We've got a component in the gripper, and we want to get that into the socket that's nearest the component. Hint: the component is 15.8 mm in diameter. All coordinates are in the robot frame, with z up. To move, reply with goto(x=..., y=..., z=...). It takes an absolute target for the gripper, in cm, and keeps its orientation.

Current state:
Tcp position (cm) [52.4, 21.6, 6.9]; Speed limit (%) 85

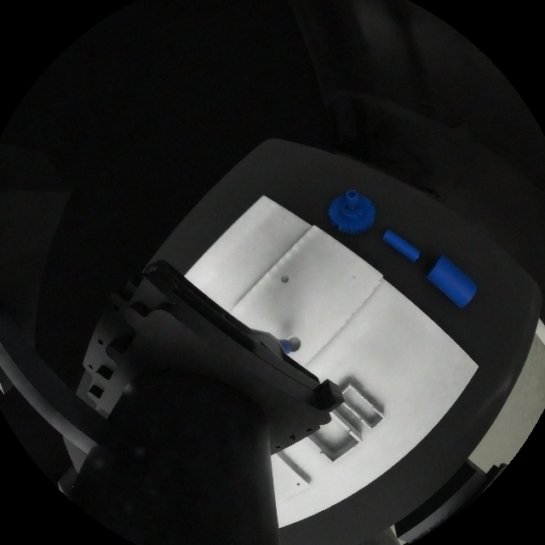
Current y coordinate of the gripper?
21.6
